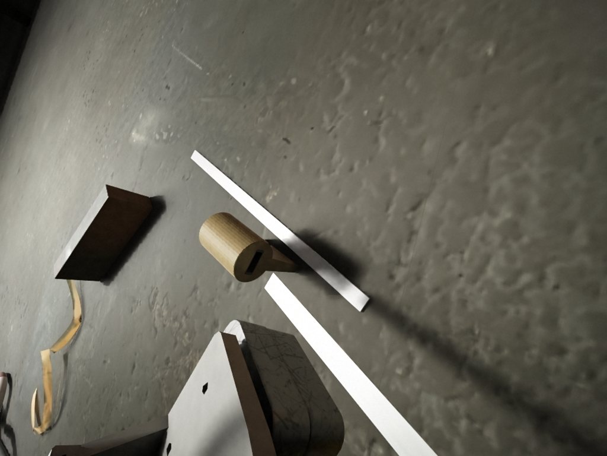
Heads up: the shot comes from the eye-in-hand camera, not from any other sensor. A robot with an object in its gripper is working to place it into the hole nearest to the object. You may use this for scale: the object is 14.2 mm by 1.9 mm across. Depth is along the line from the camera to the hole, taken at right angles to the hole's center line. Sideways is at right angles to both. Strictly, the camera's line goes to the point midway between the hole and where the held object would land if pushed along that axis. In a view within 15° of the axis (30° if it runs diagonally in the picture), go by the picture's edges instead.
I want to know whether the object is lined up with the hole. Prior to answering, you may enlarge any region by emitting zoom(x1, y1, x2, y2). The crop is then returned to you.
zoom(230, 220, 330, 320)
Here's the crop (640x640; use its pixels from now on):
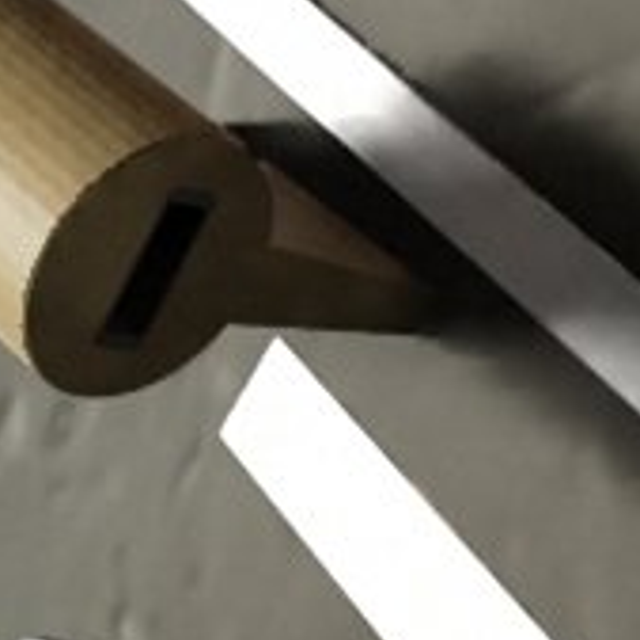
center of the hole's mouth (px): [155, 270]
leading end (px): [254, 387]
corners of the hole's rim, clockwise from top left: [170, 200], [209, 208], [141, 337], [101, 332]
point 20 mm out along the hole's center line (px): [248, 351]
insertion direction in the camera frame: [-0.68, -0.43, 0.60]
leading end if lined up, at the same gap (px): [271, 371]
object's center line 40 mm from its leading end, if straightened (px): [475, 585]
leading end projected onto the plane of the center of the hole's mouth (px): [139, 284]

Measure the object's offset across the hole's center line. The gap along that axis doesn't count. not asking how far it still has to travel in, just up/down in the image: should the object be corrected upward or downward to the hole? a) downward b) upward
b

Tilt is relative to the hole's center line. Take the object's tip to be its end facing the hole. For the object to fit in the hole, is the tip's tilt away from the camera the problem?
Yes

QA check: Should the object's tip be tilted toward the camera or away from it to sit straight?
The tip should be tilted 9° toward the camera.

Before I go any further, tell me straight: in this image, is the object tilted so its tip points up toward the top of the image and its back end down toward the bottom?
Yes
